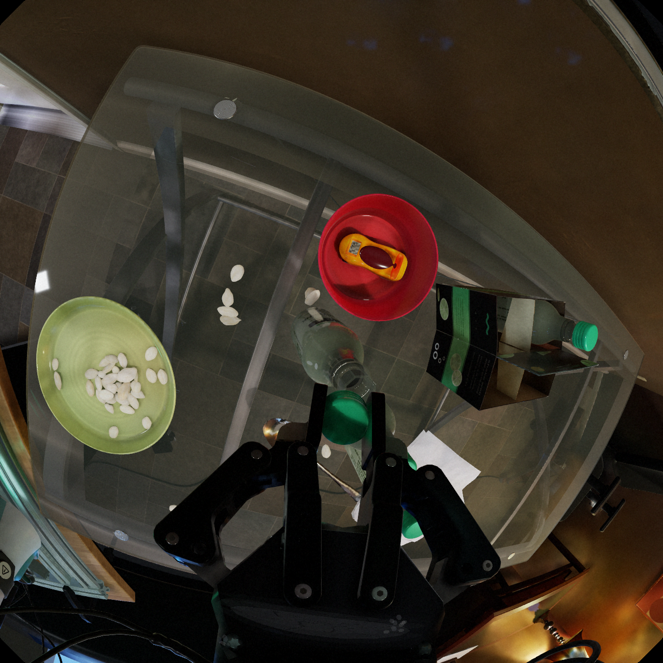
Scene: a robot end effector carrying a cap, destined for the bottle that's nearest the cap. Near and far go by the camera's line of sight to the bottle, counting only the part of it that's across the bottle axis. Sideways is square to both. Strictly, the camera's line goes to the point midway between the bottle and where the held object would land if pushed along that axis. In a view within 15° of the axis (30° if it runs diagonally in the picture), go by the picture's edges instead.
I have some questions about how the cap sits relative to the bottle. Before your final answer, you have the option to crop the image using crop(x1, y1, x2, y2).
crop(290, 340, 410, 460)
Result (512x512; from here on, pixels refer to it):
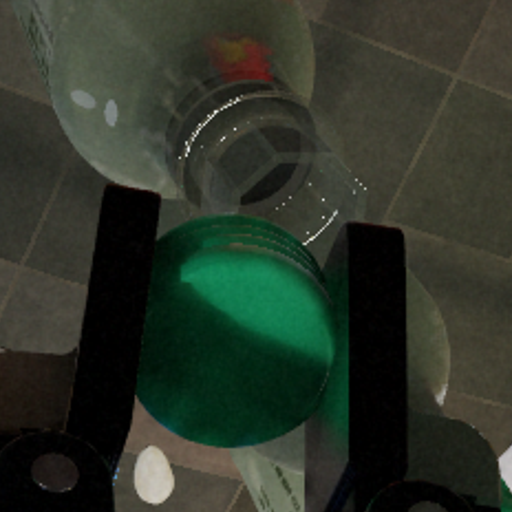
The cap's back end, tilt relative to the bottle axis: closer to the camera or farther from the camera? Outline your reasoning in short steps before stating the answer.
Leading end at [226, 304]
10 mm back along its center line: [231, 335]
If it were straight, that would be at [247, 341]
The difference has a component of 12.8 px closer to the camera
At about 6.8 px/mm, that's 12.8 / 6.8 = 1.9 mm
Its back end leans asin(1.9 / 10) = 11° that way, so its leading end points farther from the camera
Final answer: closer
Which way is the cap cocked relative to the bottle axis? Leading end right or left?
right
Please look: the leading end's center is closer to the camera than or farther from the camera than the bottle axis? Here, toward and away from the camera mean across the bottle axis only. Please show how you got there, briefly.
Leading end at [226, 304], bottle at [297, 220]
Gap along the axis ≈ 6.4 mm
Pushed straight on, it lands at [214, 282]
Its miss has a component of 8.0 px farther from the camera
Scale that way ≈ 6.45 px/mm
Offset = 8.0 / 6.45 = 1.2 mm
Final answer: farther
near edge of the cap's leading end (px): [175, 223]
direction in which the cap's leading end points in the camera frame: [-0.02, -0.13, 0.99]
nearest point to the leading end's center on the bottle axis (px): [312, 239]
